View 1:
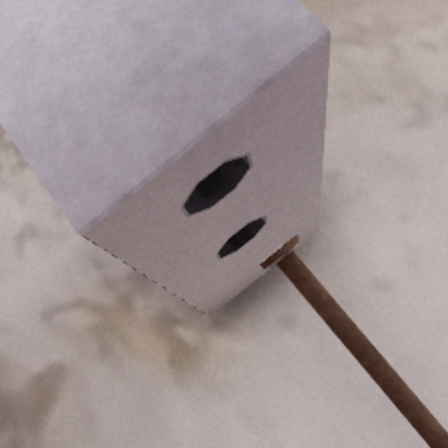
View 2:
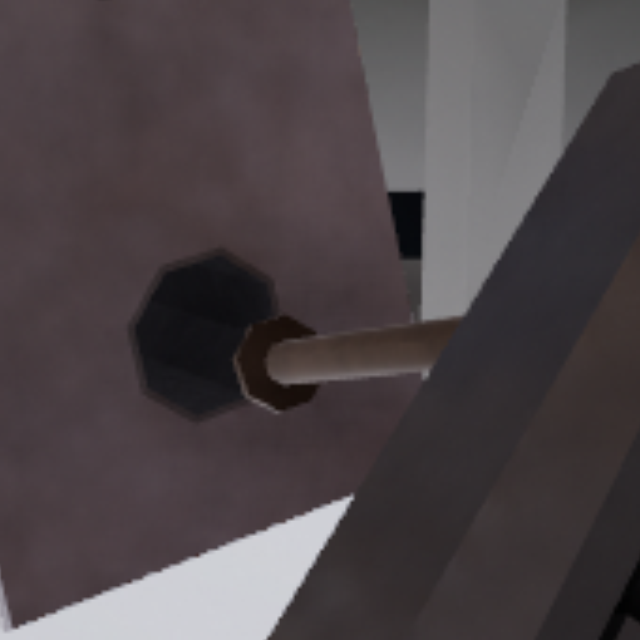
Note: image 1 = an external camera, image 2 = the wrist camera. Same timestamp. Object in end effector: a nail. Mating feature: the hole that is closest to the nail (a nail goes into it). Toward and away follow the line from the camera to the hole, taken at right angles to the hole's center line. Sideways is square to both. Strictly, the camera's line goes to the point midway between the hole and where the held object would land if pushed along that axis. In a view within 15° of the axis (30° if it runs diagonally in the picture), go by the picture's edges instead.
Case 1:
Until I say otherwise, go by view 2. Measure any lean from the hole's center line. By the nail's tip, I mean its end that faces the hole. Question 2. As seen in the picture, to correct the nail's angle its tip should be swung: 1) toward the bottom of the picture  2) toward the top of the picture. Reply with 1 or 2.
2

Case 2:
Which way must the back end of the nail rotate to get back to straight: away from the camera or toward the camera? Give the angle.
Away from the camera, 8°

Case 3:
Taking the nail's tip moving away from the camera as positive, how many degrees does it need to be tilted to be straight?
-8°

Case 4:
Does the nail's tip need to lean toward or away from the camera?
It needs to lean toward the camera.
